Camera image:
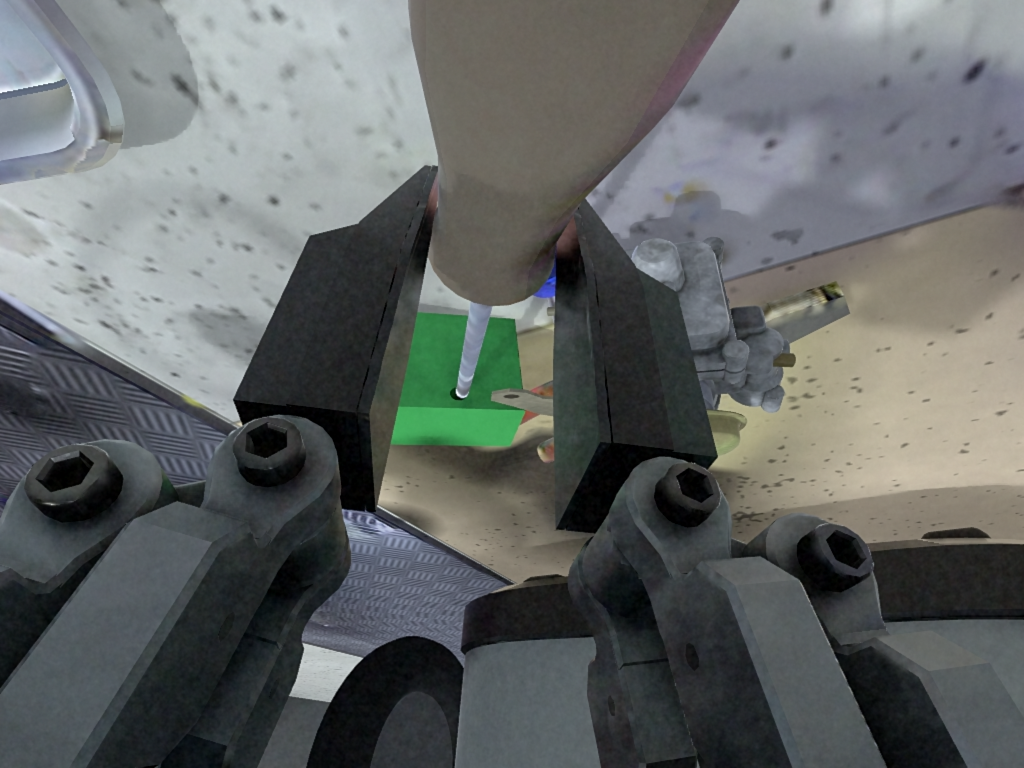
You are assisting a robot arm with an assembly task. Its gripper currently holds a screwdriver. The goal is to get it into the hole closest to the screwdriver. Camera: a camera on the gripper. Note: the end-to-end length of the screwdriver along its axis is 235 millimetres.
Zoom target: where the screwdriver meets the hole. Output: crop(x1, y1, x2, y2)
crop(420, 330, 520, 430)
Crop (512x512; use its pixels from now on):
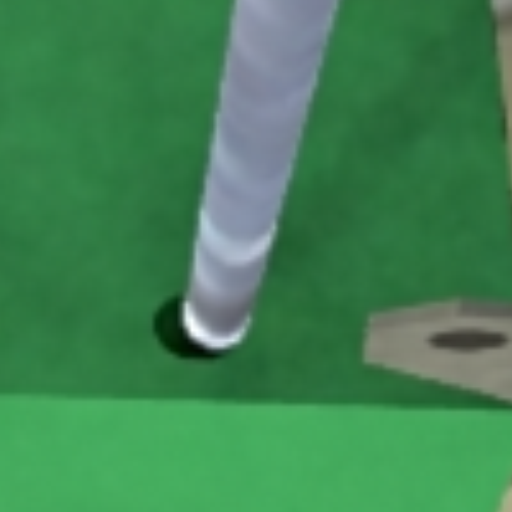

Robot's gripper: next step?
Swing the screwdriver's back end 21.5° away from the camera, pivoting on its leading end. Shift the screwdriver 1.6 mm left. Then guide it straight in.
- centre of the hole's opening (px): (195, 327)
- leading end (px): (216, 317)
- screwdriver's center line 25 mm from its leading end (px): (237, 254)
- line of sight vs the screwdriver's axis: 11.8°
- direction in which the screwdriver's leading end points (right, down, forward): [-0.15, 0.21, 0.97]
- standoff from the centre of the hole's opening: 2.0 mm
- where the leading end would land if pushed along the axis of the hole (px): (213, 329)
